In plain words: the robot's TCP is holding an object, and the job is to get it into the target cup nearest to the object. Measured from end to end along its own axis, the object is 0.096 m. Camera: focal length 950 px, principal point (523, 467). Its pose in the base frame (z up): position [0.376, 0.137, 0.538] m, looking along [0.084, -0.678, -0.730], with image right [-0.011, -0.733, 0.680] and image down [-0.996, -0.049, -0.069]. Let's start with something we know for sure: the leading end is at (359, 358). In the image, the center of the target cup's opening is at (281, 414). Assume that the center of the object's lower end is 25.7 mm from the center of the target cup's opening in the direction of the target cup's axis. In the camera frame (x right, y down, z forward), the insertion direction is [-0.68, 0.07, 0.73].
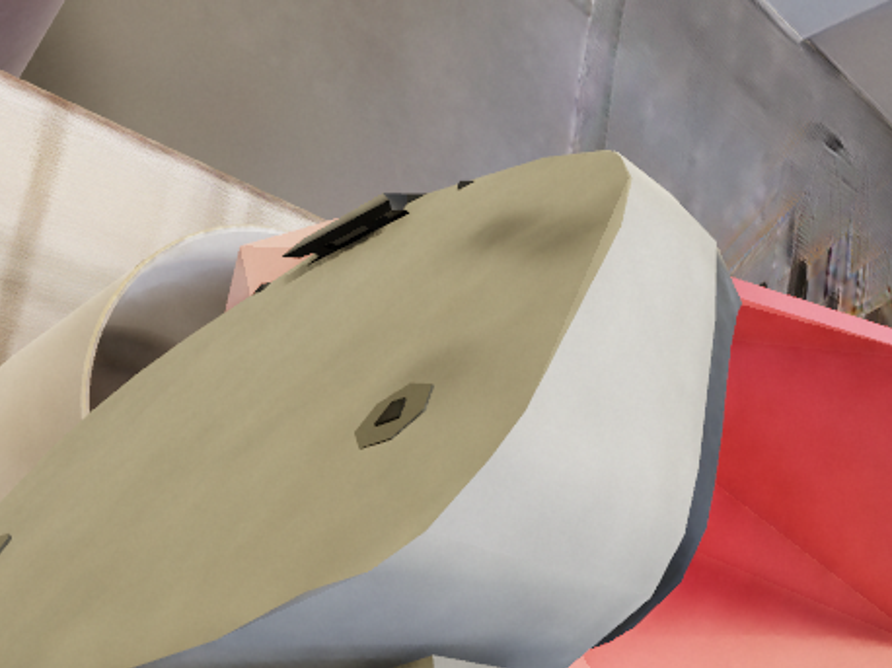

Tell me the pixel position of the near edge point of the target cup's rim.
(96, 463)
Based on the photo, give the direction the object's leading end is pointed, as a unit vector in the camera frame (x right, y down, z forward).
[-0.46, -0.36, 0.81]
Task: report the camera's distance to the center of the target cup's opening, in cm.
18.8 cm
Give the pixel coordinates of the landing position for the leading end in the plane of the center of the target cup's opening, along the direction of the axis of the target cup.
(285, 378)
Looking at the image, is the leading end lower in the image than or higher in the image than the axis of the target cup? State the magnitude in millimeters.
6.4 mm higher
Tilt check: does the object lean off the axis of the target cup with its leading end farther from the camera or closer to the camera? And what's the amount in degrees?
19.7° farther
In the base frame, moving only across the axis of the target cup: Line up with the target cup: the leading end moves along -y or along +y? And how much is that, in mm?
0.9 mm +y
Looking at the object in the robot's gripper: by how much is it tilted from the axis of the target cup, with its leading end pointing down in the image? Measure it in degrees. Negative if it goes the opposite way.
-20.8
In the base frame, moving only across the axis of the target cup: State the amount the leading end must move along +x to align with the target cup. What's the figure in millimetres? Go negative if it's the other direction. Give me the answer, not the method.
-7.1
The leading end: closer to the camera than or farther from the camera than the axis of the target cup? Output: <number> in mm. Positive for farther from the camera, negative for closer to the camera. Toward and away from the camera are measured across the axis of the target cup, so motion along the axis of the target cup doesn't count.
3.1
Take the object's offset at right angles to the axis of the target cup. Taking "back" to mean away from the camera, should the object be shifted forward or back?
forward
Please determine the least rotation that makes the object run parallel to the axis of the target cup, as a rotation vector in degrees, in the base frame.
[11, 26, 0]
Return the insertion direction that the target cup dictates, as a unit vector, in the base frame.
[0.00, 0.00, -1.00]
